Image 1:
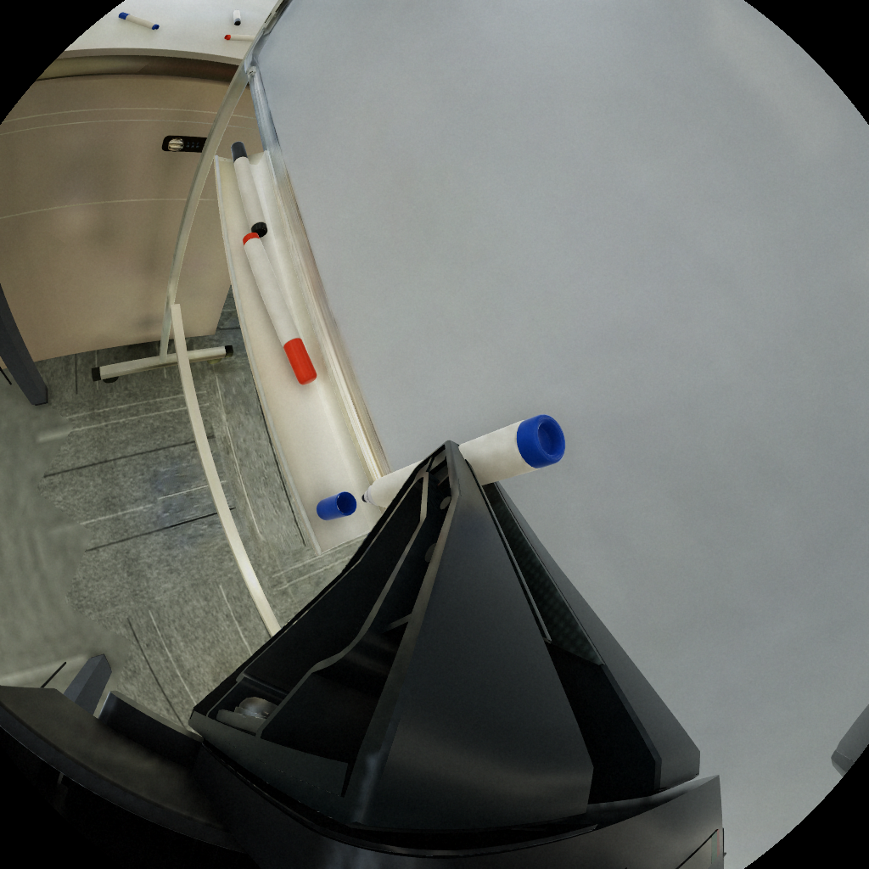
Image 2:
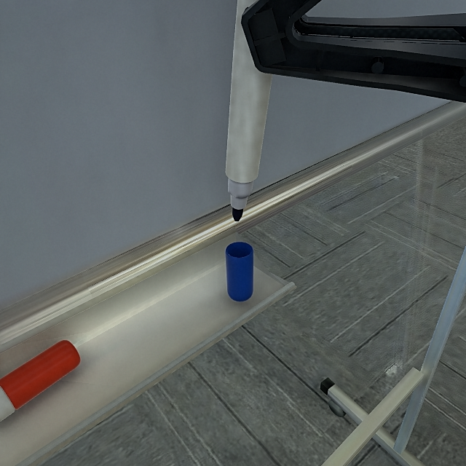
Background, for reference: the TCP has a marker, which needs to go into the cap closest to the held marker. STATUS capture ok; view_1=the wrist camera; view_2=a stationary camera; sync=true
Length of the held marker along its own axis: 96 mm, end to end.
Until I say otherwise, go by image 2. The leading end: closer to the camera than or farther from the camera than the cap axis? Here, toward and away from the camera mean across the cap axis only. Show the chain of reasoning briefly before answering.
Image 2: leading end at [236, 220], cap at [239, 249]
Image 1: leading end at [363, 498], cap at [346, 503]
Let g be the gap along the axis, d the offset away from image 2's camera, and s the offset to the right in image 2
s ≈ -0.9 mm
In image 2 it looks 10.5 mm out along the axis: 0.79 g + 0.61 d = 10.5
In image 1 it looks 0.3 mm across the axis (down is positive): 0.61 d + 0.79 s = 0.3
Solving: g = 12.0 mm, d = 1.7 mm
Answer: Farther

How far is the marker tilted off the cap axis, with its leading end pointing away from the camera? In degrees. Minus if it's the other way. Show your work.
Leading end at [236, 220]
50 mm back along its center line: [251, 85]
If it were straight, that would be at [235, 78]
The difference has a component of 5.2 px closer to the camera
At about 0.97 px/mm, that's 5.2 / 0.97 = 5.4 mm
Its back end leans asin(5.4 / 50) = 6° that way, so its leading end points farther from the camera
Answer: 6

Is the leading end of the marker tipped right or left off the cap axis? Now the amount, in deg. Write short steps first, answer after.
Leading end at [236, 220]
50 mm back along its center line: [251, 85]
If it were straight, that would be at [235, 78]
The difference has a component of 15.4 px right
At about 3.48 px/mm, that's 15.4 / 3.48 = 4.4 mm
Its back end leans asin(4.4 / 50) = 5° that way, so its leading end points left
Answer: Left, 5°
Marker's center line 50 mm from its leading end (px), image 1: [427, 478]
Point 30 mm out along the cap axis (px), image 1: [382, 491]
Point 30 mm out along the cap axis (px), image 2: [238, 178]
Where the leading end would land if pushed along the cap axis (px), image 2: [236, 247]
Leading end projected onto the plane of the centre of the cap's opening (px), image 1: [350, 503]
